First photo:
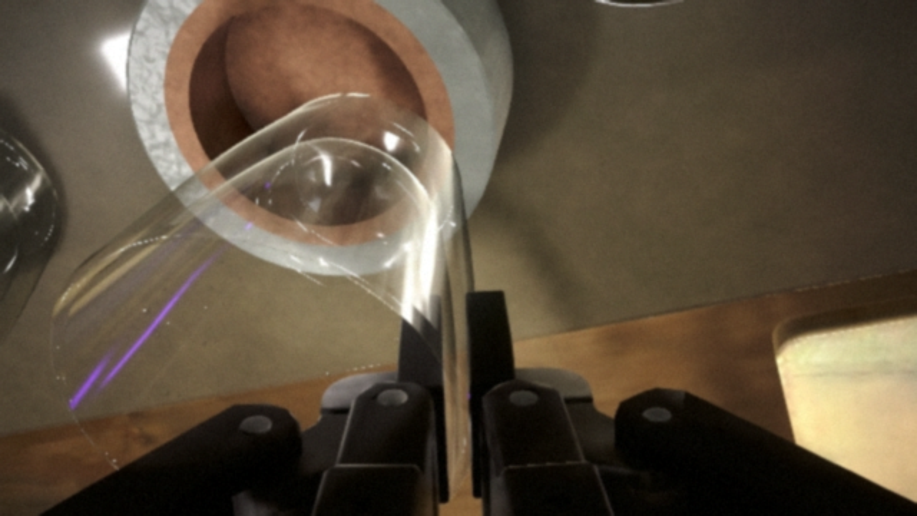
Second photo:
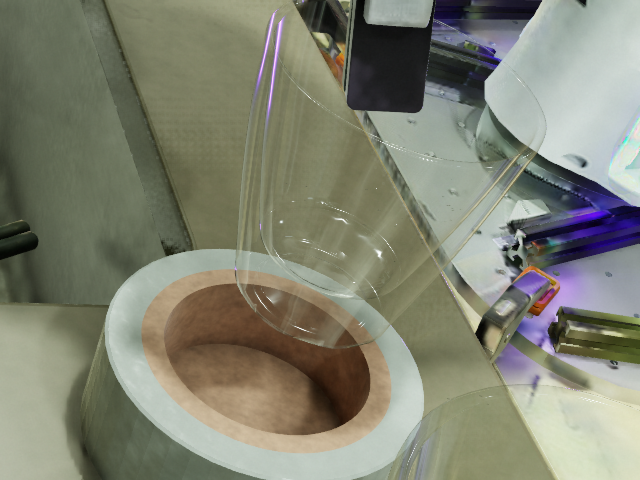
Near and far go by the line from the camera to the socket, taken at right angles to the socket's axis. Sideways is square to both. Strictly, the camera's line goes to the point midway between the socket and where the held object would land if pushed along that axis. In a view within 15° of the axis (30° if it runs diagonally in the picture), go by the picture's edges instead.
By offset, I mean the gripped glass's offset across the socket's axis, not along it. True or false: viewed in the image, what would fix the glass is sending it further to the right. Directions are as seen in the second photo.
False

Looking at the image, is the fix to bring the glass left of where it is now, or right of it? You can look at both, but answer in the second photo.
The fix is to bring it left.

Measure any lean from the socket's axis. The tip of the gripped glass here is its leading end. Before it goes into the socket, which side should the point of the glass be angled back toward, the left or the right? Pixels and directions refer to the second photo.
It should be angled back toward the right.

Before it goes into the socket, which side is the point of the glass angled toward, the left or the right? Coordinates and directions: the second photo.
It's angled toward the left.

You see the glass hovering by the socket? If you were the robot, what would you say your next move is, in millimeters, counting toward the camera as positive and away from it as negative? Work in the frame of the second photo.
+18 mm

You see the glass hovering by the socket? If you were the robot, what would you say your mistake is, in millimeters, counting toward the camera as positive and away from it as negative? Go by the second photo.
-18 mm

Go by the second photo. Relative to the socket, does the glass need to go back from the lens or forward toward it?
Forward toward the lens, 18 mm.
